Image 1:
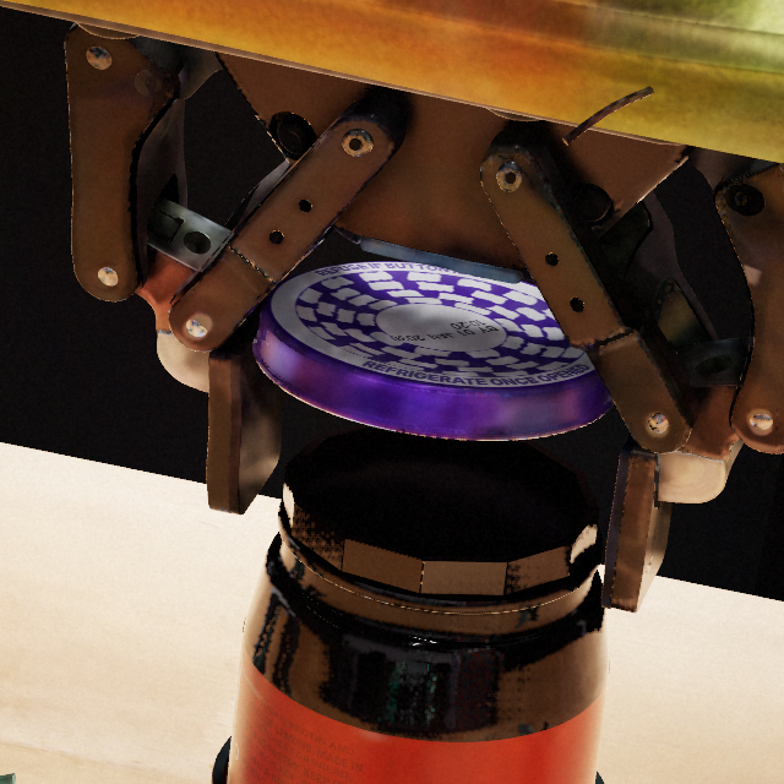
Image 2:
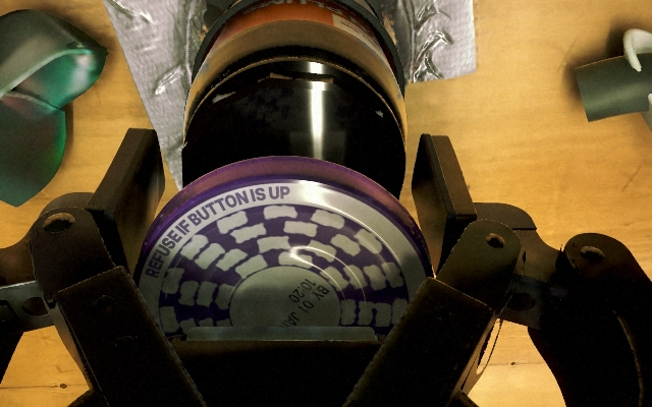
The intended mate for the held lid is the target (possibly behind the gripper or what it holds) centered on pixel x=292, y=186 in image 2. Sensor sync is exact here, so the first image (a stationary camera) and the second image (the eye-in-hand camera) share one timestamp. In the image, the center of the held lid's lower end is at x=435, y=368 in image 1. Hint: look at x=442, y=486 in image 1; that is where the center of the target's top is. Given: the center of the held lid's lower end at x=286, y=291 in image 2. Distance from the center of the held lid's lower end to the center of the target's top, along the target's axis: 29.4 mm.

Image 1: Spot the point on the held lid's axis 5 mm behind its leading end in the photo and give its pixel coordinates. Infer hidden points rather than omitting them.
x=439, y=343

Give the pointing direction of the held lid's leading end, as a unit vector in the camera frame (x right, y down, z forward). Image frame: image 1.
[-0.12, 0.92, 0.37]

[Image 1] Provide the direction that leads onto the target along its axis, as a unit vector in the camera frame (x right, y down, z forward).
[-0.10, 0.90, 0.43]

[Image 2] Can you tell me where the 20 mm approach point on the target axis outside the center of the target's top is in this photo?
x=290, y=226

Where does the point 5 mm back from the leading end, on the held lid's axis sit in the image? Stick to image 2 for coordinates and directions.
x=286, y=304

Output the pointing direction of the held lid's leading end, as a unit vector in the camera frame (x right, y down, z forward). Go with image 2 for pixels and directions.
[-0.03, -0.43, 0.90]

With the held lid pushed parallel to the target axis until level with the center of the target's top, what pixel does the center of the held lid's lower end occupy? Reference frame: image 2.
x=290, y=223

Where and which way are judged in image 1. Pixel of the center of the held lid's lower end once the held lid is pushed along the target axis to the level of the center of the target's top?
x=419, y=511

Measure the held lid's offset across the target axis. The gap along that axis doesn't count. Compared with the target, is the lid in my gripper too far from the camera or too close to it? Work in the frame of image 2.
It's too far from the camera.

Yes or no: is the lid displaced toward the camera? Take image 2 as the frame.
No

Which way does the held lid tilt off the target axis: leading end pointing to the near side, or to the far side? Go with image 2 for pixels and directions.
Far side

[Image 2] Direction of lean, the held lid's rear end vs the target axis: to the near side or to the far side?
Near side

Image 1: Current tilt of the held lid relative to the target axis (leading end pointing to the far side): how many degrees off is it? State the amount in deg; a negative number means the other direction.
-4

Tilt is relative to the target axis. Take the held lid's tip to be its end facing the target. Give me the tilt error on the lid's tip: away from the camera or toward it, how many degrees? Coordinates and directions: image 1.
Toward the camera, 4°
